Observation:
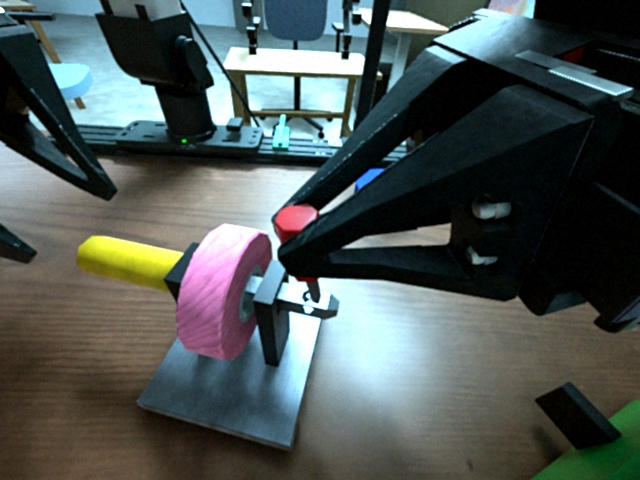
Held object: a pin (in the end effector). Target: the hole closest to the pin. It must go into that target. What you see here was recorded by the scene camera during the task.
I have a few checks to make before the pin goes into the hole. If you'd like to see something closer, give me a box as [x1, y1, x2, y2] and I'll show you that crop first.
[290, 250, 390, 350]
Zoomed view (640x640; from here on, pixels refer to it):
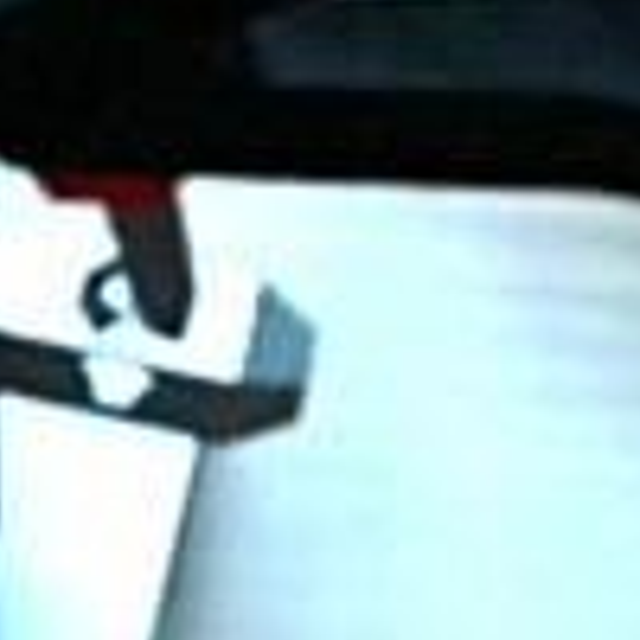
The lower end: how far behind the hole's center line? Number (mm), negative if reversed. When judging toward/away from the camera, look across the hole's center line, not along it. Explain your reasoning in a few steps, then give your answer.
Lower end at [174, 335], hole at [129, 299]
Gap along the axis ≈ 7.8 mm
Pushed straight in, it lands at [168, 387]
Its miss has a component of 84.5 px toward the viewer
Scale that way ≈ 10.61 px/mm
Offset = 84.5 / 10.61 = 8.0 mm
Answer: -8.0
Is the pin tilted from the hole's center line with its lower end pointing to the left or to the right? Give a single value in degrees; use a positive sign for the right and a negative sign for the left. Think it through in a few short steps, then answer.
Lower end at [174, 335]
10 mm back along its center line: [156, 263]
If it were straight, that would be at [182, 260]
The difference has a component of 25.1 px to the left
At about 13.66 px/mm, that's 25.1 / 13.66 = 1.8 mm
Its top leans asin(1.8 / 10) = 10° that way, so its lower end points to the right
Answer: 10
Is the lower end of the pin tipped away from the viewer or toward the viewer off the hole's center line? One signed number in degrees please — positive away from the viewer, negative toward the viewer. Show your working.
Lower end at [174, 335]
10 mm back along its center line: [156, 263]
If it were straight, that would be at [182, 260]
The difference has a component of 4.0 px toward the viewer
At about 11.44 px/mm, that's 4.0 / 11.44 = 0.3 mm
Its top leans asin(0.3 / 10) = 2° that way, so its lower end points away from the viewer
Answer: 2
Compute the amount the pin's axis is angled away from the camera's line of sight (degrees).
32
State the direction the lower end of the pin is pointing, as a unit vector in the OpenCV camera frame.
[0.12, 0.69, 0.72]
